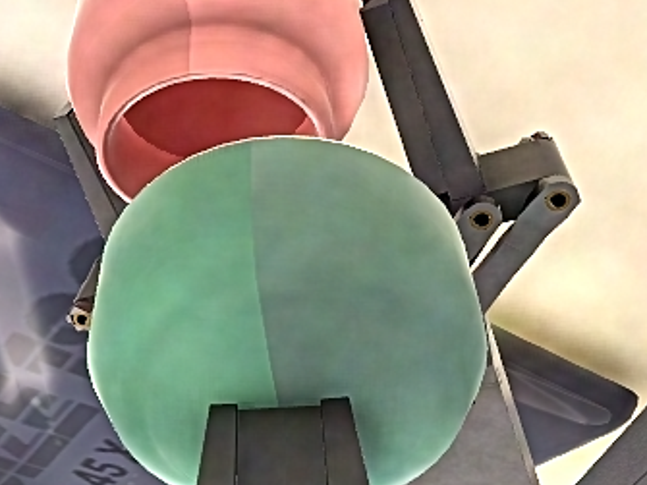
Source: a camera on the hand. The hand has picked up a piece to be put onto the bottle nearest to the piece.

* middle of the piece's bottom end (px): (278, 281)
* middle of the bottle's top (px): (213, 156)
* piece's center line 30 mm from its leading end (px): (282, 387)
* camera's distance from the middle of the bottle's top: 19.8 cm
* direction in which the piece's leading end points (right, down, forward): [0.08, -0.57, 0.82]
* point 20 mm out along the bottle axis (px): (212, 219)
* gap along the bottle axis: 38.0 mm
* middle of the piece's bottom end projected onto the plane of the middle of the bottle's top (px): (273, 151)

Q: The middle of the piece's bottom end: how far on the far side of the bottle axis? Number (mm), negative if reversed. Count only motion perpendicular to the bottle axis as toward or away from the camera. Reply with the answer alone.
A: -1.3

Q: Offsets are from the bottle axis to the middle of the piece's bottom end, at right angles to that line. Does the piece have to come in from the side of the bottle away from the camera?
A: No

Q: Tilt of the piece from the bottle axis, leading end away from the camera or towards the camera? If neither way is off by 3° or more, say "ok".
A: away

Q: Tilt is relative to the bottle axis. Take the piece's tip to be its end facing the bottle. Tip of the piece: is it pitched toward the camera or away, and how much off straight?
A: Away, 15°
